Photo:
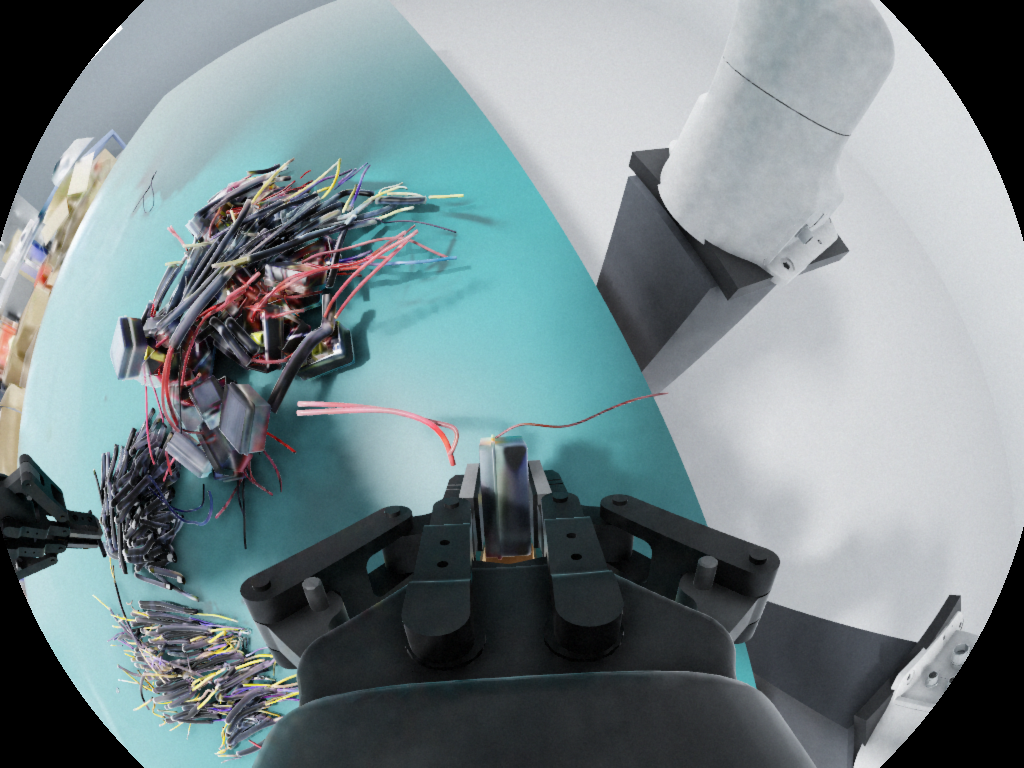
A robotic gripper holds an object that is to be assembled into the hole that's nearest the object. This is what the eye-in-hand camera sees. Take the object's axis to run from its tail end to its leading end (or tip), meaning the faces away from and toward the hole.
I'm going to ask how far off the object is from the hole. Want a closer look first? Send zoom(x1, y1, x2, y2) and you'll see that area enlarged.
zoom(410, 300, 710, 600)
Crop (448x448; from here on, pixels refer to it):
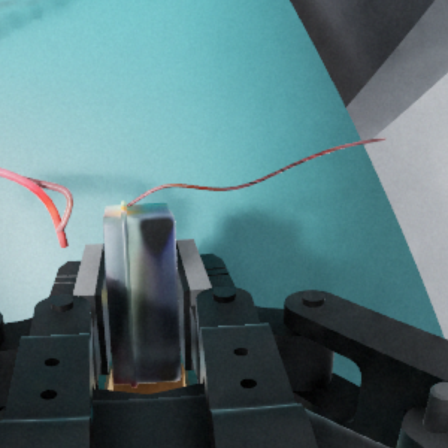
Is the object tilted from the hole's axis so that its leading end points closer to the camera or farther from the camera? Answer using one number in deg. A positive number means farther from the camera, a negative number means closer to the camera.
-2
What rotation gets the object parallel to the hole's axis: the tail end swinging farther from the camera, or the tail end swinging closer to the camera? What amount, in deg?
2 degrees closer
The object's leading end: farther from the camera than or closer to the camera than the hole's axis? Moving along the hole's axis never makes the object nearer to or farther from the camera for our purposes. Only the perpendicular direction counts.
Farther
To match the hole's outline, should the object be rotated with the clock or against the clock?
with
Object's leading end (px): (145, 370)
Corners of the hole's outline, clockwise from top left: (111, 366), (183, 363), (188, 418), (102, 420)
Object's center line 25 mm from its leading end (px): (140, 287)
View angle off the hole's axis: 60 degrees
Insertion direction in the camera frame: [0.04, 1.00, 0.04]
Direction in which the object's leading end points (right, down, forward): [0.05, 1.00, 0.00]
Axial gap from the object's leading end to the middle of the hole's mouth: 4 mm
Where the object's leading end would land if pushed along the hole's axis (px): (146, 381)
